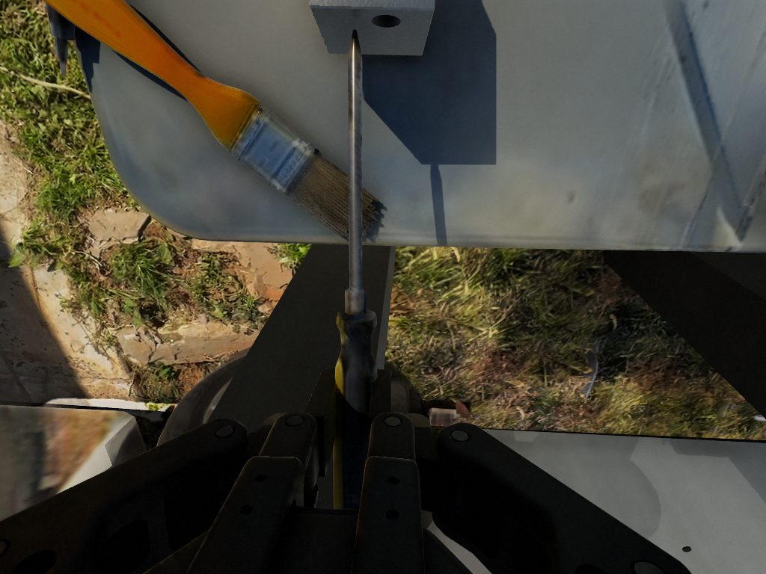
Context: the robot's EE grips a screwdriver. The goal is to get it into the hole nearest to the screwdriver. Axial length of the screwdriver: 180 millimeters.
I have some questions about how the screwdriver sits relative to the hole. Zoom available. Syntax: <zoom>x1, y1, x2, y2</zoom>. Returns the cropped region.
<zoom>310, 0, 460, 150</zoom>
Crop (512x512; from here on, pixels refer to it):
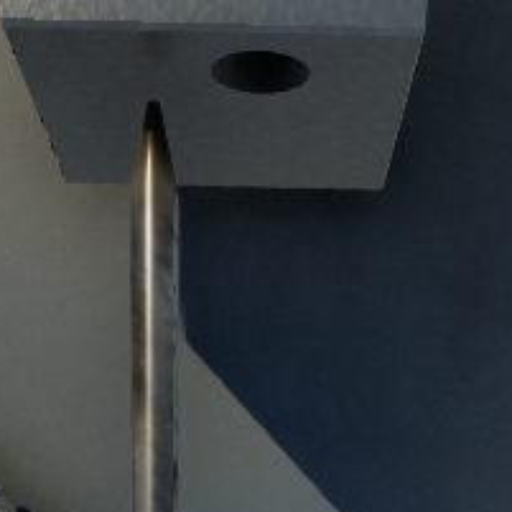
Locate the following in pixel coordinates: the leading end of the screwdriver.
[153, 102]
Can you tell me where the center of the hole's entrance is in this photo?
[260, 72]
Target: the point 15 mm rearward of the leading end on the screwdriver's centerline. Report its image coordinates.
[153, 277]
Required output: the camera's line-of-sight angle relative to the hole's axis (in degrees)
70
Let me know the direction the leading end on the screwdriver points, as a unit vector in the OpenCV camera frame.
[0.02, -0.98, -0.21]
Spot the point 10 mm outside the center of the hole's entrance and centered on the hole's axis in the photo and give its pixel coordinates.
[257, 193]
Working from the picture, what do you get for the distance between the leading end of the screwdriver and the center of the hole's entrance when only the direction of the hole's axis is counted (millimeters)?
2
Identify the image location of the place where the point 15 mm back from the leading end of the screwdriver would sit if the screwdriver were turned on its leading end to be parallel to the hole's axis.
[152, 278]
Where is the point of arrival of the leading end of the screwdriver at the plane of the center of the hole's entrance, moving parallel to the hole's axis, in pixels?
[153, 78]
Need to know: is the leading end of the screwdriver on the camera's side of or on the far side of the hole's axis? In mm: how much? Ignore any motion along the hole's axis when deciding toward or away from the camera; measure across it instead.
2 mm to the far side
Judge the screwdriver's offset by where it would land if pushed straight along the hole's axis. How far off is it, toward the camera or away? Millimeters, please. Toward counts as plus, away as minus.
-2 mm
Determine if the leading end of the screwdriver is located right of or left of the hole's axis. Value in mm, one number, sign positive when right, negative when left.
-10
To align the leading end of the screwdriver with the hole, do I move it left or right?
right
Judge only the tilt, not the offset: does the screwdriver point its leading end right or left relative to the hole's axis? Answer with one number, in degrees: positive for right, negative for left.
0
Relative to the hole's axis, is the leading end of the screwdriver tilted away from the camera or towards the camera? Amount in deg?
1 deg away
